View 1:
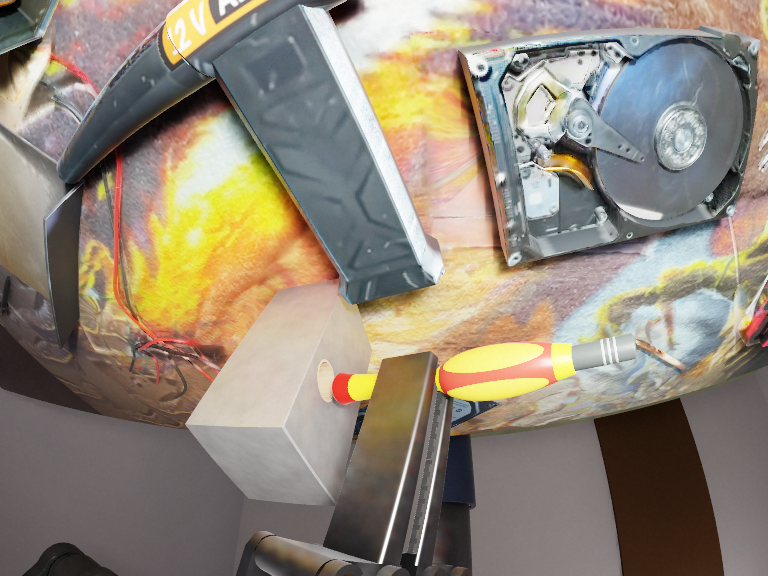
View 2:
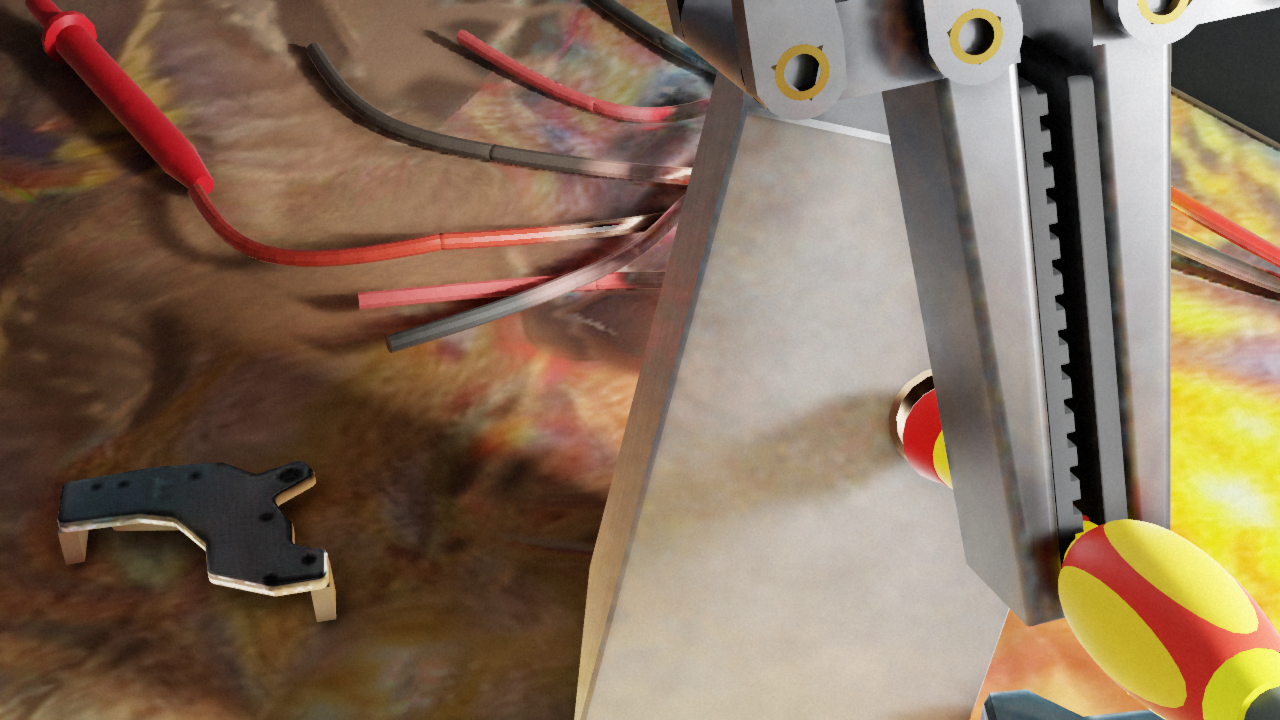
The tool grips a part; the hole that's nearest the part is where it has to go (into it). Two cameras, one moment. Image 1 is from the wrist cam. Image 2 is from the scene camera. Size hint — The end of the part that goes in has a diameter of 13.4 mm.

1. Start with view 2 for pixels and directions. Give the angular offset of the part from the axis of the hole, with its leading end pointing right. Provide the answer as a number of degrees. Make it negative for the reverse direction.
-20.2
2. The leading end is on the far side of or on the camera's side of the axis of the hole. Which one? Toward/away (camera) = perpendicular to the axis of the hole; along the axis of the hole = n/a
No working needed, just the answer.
Camera's side
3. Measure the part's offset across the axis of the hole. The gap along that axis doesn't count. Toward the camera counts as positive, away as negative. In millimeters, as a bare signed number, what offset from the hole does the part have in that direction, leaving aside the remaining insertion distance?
3.5
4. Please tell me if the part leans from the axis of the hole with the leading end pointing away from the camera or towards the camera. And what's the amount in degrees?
Away, 13.1°
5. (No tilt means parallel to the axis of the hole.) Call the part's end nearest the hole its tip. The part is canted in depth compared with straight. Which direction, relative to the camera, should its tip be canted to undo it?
Toward the camera
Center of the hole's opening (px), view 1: (326, 380)
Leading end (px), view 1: (341, 388)
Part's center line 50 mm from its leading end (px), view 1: (448, 379)
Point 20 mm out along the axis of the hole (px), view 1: (371, 376)
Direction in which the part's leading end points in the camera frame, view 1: [-0.78, 0.23, 0.58]
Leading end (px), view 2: (946, 428)
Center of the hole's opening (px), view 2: (959, 421)
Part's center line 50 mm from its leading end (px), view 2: (1106, 568)
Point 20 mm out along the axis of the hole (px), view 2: (965, 511)
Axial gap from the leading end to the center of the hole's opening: 6.4 mm
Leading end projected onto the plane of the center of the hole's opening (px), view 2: (944, 400)
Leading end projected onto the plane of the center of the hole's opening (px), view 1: (327, 389)
